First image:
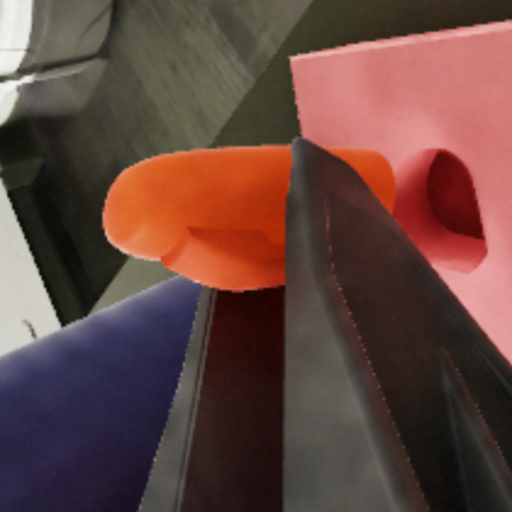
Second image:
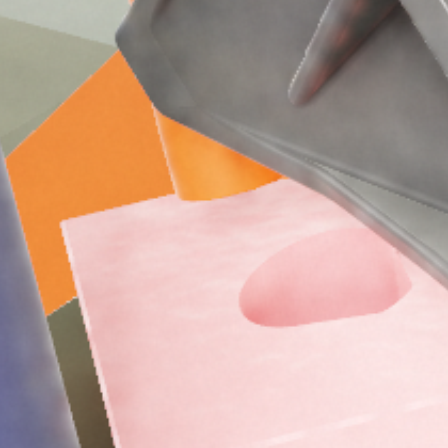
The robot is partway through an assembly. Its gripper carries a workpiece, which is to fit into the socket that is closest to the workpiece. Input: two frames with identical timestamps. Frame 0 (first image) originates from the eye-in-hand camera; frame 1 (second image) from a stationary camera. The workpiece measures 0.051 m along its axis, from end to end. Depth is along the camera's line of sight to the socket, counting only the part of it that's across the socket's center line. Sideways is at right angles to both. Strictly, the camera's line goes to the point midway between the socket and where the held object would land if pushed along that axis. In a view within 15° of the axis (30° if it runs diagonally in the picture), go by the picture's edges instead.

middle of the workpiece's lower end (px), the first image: (357,208)
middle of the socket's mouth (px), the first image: (432,209)
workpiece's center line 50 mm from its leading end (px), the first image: (128,211)
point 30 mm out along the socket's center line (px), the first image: (336,262)
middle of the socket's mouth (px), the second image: (323,277)
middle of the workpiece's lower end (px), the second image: (254,173)
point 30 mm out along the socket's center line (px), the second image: (288,76)
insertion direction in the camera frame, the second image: [0.15, 0.81, 0.56]
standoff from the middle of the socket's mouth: 1.54 cm
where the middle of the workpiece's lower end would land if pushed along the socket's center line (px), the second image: (273,272)
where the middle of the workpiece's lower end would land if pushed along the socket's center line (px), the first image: (403,186)
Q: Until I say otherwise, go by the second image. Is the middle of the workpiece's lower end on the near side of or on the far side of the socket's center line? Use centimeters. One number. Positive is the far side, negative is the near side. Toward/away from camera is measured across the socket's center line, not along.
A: 0.36
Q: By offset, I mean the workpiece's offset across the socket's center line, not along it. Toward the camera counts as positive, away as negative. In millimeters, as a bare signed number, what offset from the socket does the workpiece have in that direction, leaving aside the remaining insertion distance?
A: -3.6
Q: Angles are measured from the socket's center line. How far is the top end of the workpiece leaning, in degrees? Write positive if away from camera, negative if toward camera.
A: +15°
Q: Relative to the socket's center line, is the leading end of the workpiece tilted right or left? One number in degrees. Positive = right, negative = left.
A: 3
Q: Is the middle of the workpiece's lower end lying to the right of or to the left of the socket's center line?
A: left
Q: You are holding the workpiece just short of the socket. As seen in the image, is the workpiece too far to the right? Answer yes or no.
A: No
